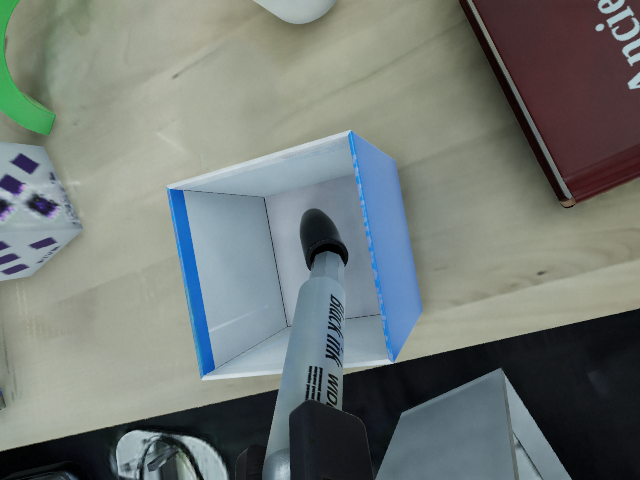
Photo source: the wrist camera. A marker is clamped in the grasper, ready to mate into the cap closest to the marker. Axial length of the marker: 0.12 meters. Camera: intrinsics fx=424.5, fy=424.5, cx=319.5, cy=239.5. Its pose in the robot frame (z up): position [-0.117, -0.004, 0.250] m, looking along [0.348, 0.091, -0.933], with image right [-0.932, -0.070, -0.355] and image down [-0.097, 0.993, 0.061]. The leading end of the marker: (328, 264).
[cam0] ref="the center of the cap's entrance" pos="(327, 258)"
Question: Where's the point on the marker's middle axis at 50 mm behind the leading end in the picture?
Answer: (320, 329)
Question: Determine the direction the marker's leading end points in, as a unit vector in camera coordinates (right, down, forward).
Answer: [0.07, -0.46, 0.89]
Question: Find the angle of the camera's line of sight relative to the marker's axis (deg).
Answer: 31°
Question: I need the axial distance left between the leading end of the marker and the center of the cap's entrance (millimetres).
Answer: 3 mm
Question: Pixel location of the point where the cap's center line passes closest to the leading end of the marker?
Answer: (328, 261)
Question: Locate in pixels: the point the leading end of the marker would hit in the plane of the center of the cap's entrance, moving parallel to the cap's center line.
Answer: (326, 261)
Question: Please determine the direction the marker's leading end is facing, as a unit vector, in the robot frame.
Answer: [0.28, -0.38, -0.88]
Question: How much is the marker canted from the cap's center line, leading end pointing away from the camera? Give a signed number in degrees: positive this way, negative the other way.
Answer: 4
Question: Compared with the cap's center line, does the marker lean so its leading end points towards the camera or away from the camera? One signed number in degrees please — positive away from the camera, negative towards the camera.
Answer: 4
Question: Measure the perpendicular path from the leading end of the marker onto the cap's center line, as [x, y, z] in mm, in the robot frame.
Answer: [-0.3, -1.6, 0.5]
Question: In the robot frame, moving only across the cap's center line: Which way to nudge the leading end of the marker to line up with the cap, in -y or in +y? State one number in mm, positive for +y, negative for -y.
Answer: -2
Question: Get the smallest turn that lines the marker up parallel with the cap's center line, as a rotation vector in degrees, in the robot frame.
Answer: [-1, -12, 5]
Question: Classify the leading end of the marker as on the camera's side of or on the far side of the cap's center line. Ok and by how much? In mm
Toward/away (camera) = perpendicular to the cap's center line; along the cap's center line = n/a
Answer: Far side, 2 mm
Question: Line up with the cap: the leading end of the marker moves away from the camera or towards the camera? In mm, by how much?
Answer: Towards, 2 mm
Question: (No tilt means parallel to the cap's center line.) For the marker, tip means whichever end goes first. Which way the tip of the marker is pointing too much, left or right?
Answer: It points too much to the right.
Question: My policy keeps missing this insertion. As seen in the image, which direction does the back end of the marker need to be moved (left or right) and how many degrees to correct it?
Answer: Right, 13 degrees
